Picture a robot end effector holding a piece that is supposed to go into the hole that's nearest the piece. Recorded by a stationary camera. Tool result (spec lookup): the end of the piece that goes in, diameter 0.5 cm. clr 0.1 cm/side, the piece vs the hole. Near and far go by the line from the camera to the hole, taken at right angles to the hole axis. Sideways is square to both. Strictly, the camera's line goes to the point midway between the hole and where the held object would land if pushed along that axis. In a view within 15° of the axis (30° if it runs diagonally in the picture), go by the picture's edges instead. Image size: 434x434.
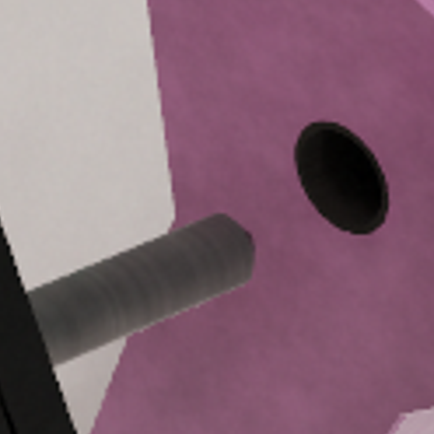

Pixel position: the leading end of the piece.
(243, 242)
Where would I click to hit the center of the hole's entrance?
(341, 178)
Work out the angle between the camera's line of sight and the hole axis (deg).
51°
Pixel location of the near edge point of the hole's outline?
(370, 160)
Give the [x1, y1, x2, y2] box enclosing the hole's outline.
[301, 129, 382, 226]
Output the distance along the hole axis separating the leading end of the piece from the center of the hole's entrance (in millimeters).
8.3 mm
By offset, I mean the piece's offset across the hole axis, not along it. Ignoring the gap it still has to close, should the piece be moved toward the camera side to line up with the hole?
Yes
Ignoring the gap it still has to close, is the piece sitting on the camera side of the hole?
No
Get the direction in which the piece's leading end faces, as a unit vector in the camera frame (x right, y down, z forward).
[0.77, -0.32, 0.55]
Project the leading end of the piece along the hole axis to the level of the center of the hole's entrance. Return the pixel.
(329, 189)
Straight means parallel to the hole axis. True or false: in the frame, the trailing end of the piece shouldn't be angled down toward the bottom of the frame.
False
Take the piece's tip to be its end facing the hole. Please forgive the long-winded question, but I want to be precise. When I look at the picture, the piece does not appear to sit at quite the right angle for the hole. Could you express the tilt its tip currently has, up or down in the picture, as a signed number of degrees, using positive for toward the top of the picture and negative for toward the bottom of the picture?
-7°
